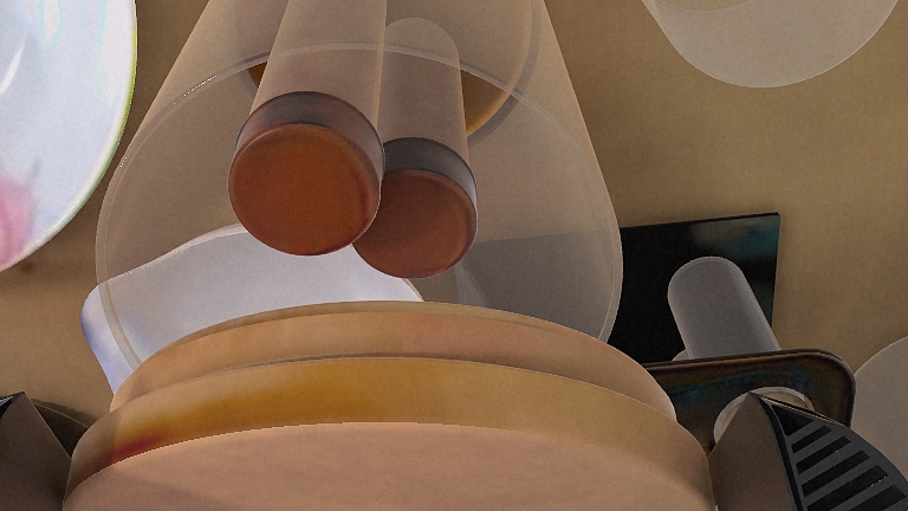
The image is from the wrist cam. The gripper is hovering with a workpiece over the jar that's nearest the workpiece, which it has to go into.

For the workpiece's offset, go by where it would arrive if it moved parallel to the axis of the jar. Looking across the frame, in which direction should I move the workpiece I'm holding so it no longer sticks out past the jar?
To the left.
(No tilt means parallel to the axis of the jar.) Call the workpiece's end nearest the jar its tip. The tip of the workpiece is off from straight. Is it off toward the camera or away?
toward
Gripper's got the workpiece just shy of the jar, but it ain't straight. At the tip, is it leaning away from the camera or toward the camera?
Toward
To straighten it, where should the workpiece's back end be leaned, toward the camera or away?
It should be leaned toward the camera.
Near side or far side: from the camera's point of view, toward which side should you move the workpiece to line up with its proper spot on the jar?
Near side
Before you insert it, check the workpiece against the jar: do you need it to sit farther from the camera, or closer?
Closer
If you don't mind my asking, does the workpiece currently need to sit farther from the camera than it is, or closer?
closer
